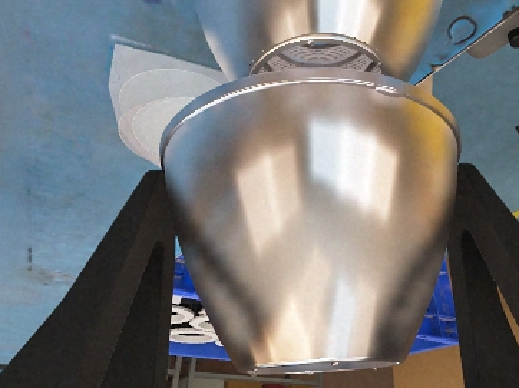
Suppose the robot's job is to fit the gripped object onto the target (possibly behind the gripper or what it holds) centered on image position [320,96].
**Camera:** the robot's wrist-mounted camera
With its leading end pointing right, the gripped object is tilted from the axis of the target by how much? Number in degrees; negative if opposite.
-2
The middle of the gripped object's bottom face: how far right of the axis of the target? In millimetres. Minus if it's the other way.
-1.9
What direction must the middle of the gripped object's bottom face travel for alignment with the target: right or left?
Right
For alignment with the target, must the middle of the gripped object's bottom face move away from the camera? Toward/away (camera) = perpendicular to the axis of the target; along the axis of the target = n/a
No
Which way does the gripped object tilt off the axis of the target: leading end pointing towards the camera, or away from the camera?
Towards
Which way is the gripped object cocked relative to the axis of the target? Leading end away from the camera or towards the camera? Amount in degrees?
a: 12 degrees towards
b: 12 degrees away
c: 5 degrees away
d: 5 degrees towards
d
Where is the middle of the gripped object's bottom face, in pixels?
[312, 165]
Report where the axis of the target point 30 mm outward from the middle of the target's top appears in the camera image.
[322, 223]
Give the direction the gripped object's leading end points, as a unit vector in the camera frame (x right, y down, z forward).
[-0.05, -0.86, 0.50]
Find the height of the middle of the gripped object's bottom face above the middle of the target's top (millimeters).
4.6
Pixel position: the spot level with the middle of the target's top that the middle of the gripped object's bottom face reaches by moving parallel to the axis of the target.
[312, 150]
